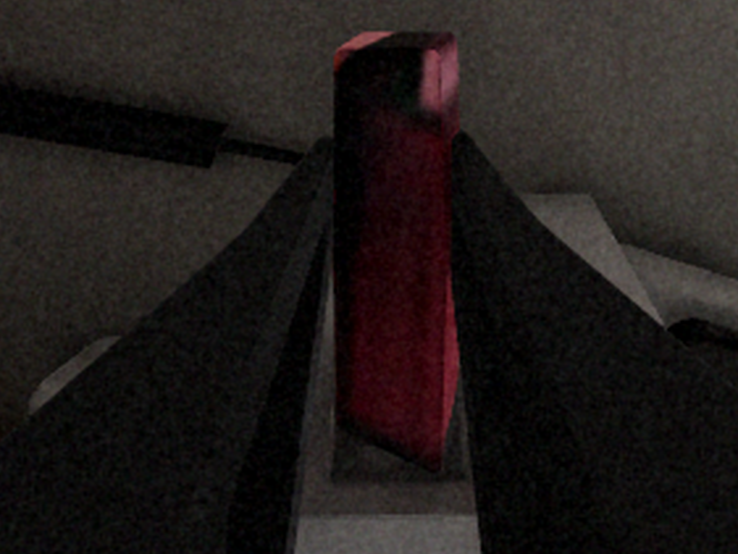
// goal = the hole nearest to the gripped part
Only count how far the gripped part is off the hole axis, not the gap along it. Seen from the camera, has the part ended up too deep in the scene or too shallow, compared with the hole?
Too shallow

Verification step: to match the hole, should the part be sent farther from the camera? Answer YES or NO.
YES

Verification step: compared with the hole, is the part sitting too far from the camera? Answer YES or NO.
NO

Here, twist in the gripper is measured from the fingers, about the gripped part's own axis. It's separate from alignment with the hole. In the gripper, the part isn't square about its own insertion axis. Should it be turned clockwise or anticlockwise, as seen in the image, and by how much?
anticlockwise, 24°

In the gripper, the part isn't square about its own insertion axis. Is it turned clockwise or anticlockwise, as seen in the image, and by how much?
clockwise, 24°

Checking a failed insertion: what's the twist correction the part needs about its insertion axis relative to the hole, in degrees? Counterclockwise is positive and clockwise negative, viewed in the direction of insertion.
24°

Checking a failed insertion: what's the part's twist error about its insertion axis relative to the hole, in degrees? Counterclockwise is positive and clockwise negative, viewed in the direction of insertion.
-24°
